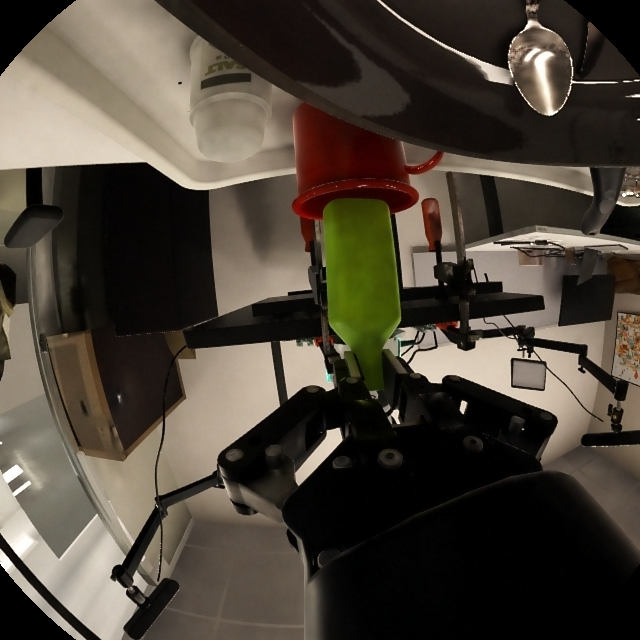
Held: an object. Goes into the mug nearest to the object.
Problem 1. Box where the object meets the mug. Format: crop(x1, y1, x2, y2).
crop(190, 90, 510, 410)
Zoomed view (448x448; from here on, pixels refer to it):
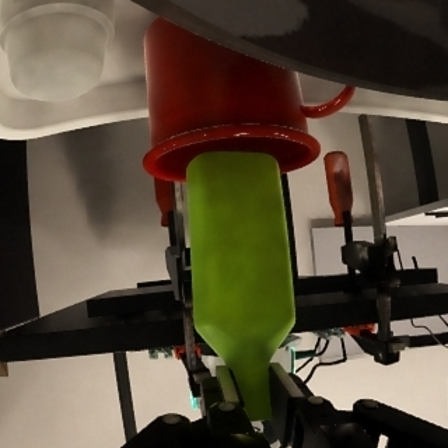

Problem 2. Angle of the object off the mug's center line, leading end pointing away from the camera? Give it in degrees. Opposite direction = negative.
16

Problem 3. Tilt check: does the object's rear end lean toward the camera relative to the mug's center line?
Yes

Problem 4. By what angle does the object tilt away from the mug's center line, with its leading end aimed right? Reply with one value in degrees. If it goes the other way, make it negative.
1

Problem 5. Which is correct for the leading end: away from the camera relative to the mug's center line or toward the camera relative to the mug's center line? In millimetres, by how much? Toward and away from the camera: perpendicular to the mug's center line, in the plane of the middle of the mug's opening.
Hard to tell from this view: probably between 16.0 mm toward and 4.0 mm toward. I'd look again from closer, or from another side.

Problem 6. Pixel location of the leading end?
[232, 167]

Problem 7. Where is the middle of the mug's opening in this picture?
[232, 163]

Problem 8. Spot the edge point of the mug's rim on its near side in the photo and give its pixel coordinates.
[229, 137]

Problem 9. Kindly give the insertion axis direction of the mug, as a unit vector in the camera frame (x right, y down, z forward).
[-0.10, -0.99, -0.13]

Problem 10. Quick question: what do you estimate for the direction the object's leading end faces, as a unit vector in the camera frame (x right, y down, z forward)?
[-0.04, -0.99, 0.14]

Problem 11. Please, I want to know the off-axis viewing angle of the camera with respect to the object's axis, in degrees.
59°

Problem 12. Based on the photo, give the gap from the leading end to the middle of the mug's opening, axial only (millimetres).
5.3 mm

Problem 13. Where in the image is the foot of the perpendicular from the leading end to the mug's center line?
[233, 172]

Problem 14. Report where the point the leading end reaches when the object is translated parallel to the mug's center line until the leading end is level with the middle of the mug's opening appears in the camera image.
[230, 157]
